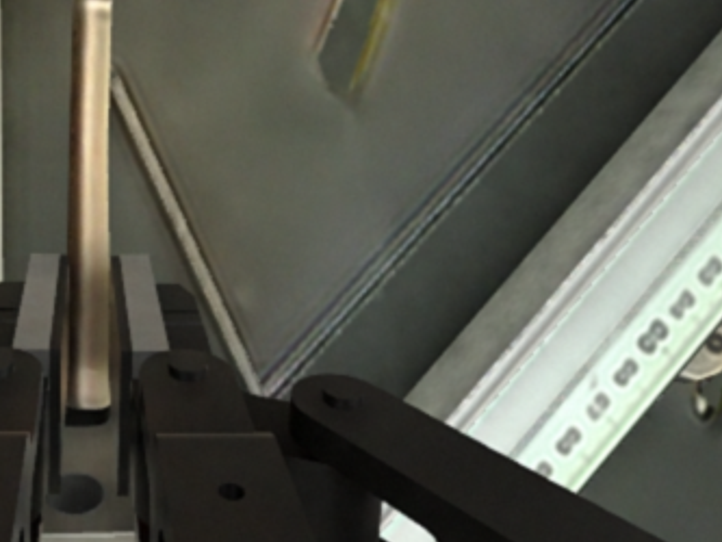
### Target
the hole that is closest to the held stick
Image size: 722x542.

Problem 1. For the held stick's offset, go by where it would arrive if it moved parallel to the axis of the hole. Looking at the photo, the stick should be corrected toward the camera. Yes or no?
No
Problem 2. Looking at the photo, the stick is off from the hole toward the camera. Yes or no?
Yes
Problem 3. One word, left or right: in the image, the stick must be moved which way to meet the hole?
left
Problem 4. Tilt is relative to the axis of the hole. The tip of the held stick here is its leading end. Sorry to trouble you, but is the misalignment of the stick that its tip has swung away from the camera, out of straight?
No
